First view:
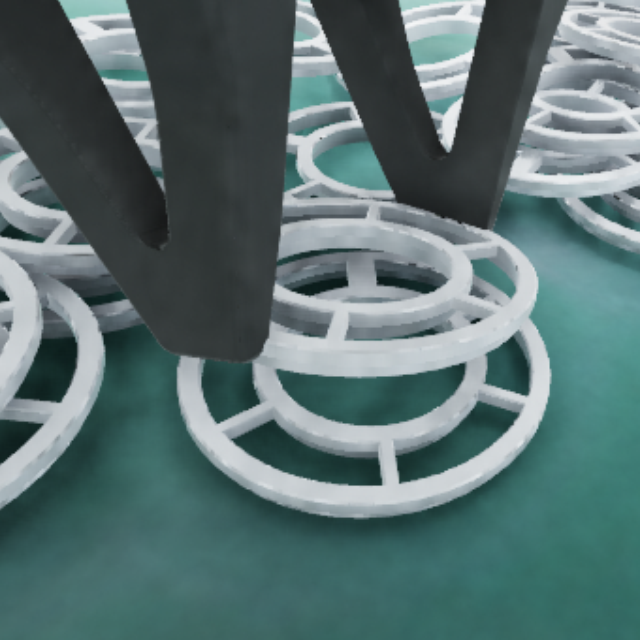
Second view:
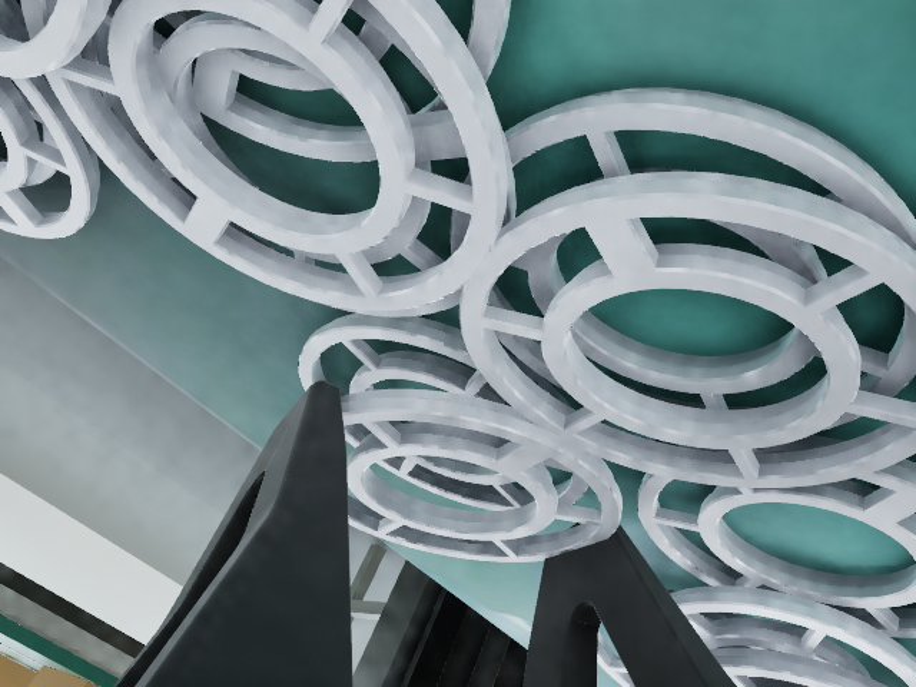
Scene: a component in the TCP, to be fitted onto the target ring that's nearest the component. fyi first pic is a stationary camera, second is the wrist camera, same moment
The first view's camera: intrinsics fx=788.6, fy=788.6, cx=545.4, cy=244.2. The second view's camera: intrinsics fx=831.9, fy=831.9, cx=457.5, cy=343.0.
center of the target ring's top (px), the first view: (373, 353)
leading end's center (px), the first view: (356, 286)
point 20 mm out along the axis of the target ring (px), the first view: (379, 241)
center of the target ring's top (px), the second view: (438, 430)
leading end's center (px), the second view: (453, 472)
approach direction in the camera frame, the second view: [0.38, -0.76, 0.53]
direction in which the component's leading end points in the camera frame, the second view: [0.17, -0.82, 0.55]
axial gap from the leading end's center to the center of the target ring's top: 7.5 mm
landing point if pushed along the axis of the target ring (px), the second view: (471, 433)
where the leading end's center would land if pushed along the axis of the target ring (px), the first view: (355, 325)
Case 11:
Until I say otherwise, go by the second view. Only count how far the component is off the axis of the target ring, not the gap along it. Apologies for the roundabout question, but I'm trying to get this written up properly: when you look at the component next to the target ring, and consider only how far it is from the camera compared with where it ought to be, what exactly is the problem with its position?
It's too close to the camera
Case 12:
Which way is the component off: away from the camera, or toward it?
toward
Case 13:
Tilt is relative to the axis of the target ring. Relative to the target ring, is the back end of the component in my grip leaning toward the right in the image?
Yes
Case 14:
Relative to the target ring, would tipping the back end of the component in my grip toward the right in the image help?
No
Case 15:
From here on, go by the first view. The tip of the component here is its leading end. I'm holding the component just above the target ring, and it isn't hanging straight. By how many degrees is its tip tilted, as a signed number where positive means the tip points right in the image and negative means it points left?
-1.5°
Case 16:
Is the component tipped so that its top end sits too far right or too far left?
right
